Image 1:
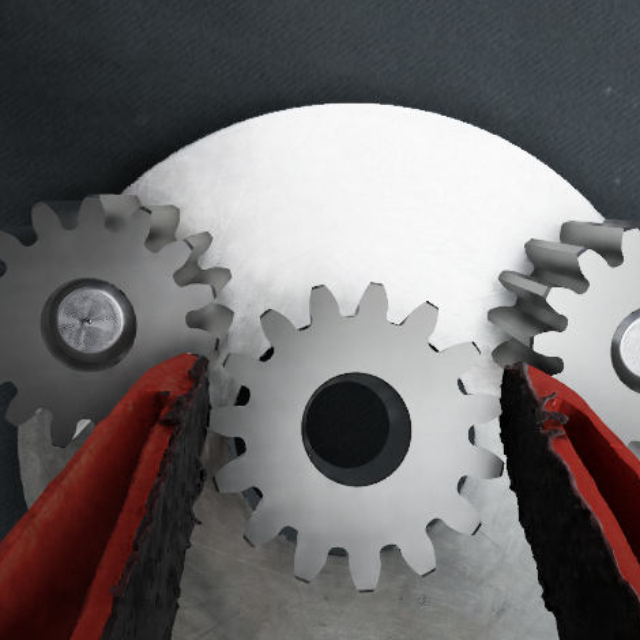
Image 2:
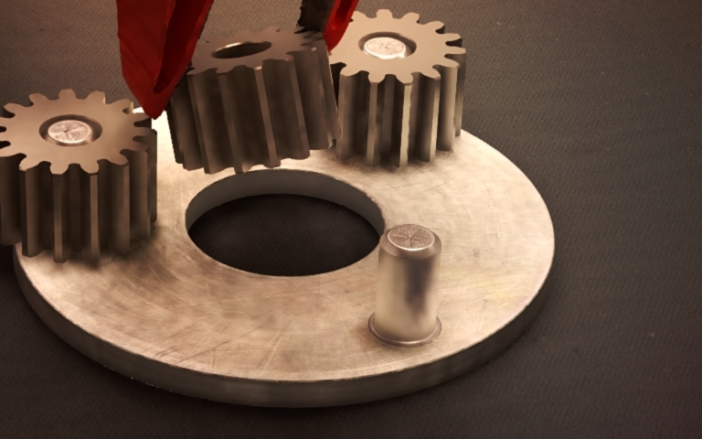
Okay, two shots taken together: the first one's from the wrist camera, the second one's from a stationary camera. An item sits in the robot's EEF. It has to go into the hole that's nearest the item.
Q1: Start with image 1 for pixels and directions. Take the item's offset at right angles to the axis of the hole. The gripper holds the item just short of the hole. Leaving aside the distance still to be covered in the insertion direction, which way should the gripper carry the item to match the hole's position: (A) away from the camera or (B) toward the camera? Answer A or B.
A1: A

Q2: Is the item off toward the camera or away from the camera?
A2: toward the camera

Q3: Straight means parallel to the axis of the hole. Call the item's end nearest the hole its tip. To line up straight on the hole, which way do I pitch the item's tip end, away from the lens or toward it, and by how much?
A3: Toward the lens, 18°
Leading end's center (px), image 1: (347, 424)
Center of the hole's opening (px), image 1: (352, 438)
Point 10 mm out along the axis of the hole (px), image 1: (356, 457)
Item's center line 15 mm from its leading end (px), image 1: (352, 426)
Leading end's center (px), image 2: (258, 147)
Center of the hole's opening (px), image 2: (284, 220)
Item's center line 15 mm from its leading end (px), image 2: (248, 90)
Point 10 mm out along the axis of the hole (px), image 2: (286, 187)
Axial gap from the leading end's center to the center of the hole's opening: 17.7 mm
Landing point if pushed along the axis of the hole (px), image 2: (256, 206)
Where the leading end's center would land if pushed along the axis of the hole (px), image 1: (341, 394)
